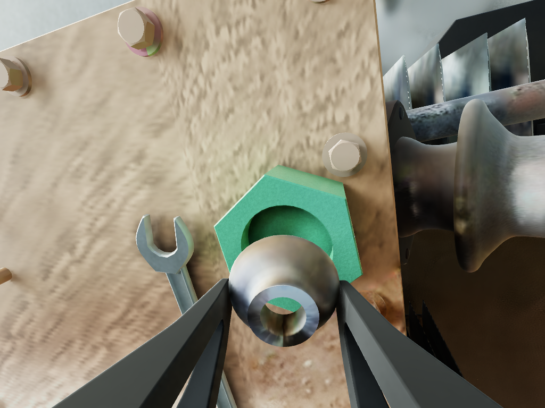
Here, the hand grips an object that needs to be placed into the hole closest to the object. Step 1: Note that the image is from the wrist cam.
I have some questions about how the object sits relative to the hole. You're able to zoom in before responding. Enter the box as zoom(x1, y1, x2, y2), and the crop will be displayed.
zoom(180, 150, 360, 330)
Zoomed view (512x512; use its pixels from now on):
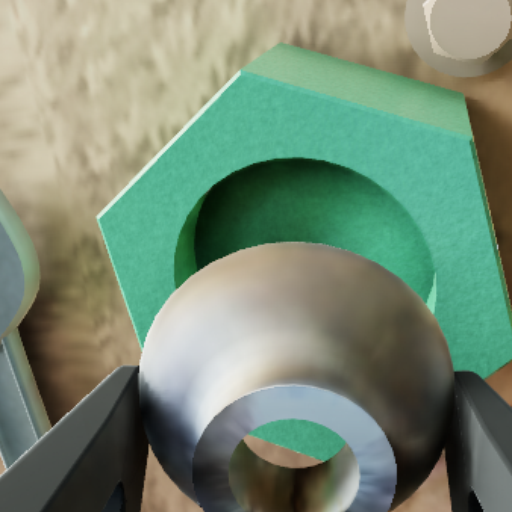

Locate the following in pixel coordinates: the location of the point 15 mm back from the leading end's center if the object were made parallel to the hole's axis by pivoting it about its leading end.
[274, 445]

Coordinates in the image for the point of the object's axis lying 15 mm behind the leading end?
[294, 446]

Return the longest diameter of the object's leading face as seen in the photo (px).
302

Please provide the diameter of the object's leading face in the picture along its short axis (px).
266

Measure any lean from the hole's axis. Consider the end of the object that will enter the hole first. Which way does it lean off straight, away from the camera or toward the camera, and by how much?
Away from the camera, 3°

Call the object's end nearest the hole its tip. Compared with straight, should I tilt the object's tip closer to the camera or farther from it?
Closer to the camera.

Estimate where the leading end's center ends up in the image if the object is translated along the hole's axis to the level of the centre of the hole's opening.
[318, 302]

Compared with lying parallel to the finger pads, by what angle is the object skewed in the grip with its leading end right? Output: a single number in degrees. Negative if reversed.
0

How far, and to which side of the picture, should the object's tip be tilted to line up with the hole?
9° to the right

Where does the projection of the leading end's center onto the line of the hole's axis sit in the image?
[272, 357]

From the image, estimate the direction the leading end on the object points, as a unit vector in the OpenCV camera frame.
[0.05, -0.26, 0.96]

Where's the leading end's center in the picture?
[295, 378]

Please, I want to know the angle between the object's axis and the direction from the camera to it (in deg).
32

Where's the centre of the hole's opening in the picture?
[300, 284]

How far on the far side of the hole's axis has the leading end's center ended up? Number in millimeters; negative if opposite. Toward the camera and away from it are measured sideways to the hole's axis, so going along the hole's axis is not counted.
2

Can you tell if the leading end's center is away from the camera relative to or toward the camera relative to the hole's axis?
away

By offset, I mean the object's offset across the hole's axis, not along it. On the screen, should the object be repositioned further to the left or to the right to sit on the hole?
It should be repositioned further to the left.

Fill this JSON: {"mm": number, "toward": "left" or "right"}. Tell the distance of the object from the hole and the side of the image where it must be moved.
{"mm": 4, "toward": "left"}
